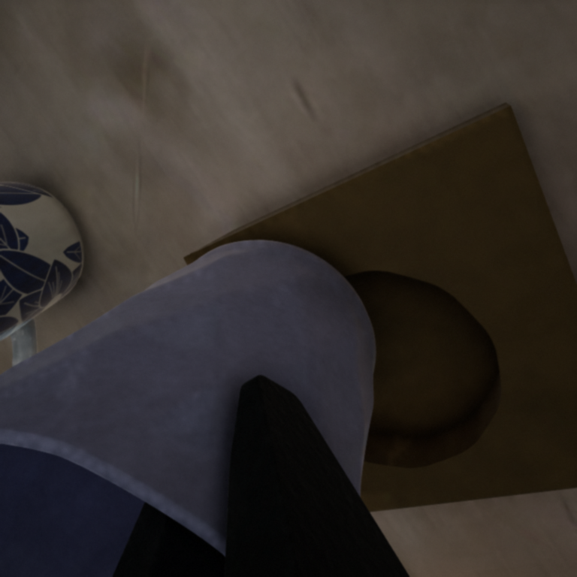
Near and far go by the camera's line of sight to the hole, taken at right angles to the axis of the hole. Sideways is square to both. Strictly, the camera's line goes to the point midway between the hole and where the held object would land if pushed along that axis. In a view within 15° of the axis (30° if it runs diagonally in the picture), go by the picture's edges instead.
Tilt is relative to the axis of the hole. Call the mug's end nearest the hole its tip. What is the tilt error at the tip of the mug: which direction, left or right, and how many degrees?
Left, 5°

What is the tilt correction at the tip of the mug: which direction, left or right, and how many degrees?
Right, 5°

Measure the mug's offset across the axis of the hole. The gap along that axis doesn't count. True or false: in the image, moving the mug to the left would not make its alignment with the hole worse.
False

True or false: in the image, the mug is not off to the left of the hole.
False
